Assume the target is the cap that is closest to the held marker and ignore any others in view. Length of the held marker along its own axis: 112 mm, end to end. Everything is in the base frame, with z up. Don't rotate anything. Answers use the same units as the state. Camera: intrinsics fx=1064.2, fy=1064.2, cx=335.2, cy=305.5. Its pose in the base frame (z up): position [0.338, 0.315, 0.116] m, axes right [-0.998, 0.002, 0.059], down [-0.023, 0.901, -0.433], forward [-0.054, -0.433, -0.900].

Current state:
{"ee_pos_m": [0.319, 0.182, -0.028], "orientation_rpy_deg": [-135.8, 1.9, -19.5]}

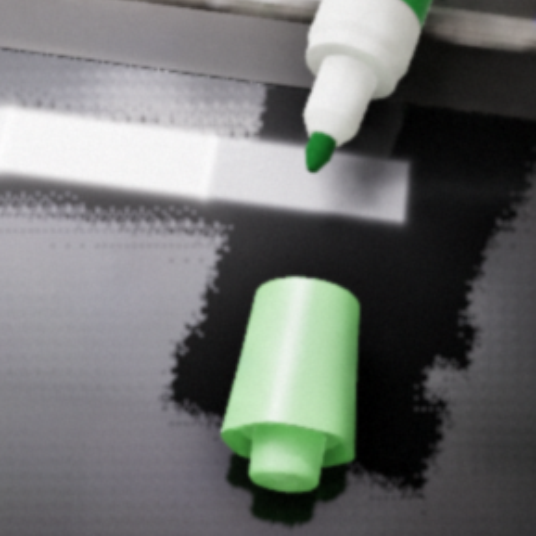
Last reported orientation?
[-135.8, 1.9, -19.5]
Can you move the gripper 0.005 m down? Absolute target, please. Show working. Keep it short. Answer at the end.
Now at [0.319, 0.182, -0.028]
Move by [0.000, 0.000, -0.005]
x: 0.319 + 0.000 = 0.319
y: 0.182 + 0.000 = 0.182
z: -0.028 - 0.005 = -0.033
So: [0.319, 0.182, -0.033]
